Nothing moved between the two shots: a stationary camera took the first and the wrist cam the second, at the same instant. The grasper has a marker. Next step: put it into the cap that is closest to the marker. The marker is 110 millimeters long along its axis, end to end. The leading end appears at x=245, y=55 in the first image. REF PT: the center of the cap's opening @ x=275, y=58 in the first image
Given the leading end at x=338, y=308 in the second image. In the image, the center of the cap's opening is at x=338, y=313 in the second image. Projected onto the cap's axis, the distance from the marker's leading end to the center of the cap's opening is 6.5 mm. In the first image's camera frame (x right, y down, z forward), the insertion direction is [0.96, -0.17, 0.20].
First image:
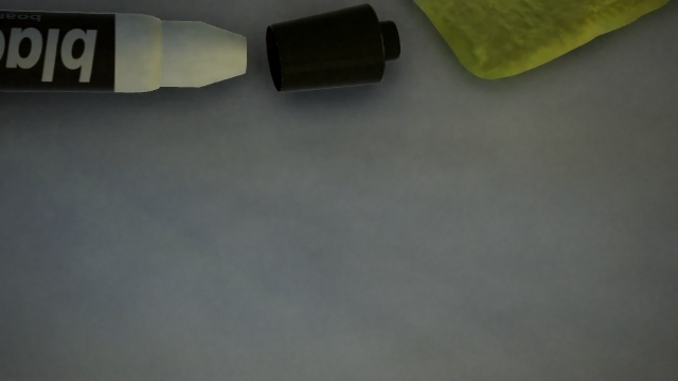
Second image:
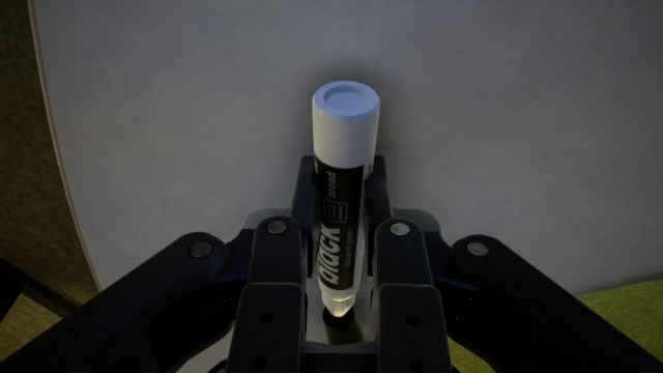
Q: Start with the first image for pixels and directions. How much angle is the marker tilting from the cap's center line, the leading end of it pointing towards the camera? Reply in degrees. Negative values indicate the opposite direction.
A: 5

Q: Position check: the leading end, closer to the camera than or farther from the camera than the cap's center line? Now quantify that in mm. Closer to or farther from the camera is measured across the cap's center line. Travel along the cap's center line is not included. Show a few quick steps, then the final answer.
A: The first image: leading end at x=245, y=55, cap at x=275, y=58
The second image: leading end at x=338, y=308, cap at x=338, y=313
Let g be the gap along the axis, d the offset away from the first image's camera, and s the offset downward in the first image
s ≈ -1.8 mm
In the first image it looks 6.3 mm out along the axis: 0.98 g + 0.18 d = 6.3
In the second image it looks 0.6 mm across the axis (right is positive): 0.8 d - 0.6 s = 0.6
Solving: g = 6.5 mm, d = -0.6 mm
Final answer: Closer, 0.6 mm

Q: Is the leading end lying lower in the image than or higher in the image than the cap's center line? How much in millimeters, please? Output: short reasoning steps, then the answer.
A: Leading end at x=245, y=55, cap at x=275, y=58
Gap along the axis ≈ 6.5 mm
Pushed straight in, it lands at x=274, y=50
Its miss has a component of 8.1 px up in the image
Scale that way ≈ 4.54 px/mm
Offset = 8.1 / 4.54 = 1.8 mm
Final answer: Higher, 1.8 mm

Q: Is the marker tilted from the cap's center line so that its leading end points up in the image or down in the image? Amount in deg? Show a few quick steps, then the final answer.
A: Leading end at x=245, y=55
50 mm back along its center line: x=14, y=50
If it were straight, that would be at x=17, y=91
The difference has a component of 40.4 px up in the image
At about 4.66 px/mm, that's 40.4 / 4.66 = 8.7 mm
Its rear end leans asin(8.7 / 50) = 10° that way, so its leading end points down in the image
Final answer: Down, 10 degrees
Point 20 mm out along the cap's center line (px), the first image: x=186, y=72
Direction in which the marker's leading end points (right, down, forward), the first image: [0.99, 0.01, 0.14]
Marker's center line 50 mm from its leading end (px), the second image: x=340, y=237
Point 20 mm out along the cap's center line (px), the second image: x=330, y=288
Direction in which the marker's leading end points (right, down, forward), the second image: [-0.01, 0.72, 0.70]
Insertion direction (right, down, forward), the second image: [0.18, 0.74, 0.65]
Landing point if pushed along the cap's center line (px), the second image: x=340, y=316

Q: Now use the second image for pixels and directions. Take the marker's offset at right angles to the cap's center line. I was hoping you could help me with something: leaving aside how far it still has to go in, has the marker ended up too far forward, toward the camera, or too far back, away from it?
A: forward

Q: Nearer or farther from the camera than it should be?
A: nearer

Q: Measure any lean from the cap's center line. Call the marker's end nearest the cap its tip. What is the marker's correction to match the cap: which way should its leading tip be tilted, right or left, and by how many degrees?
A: Right, 10 degrees

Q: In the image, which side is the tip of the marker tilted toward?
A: Left
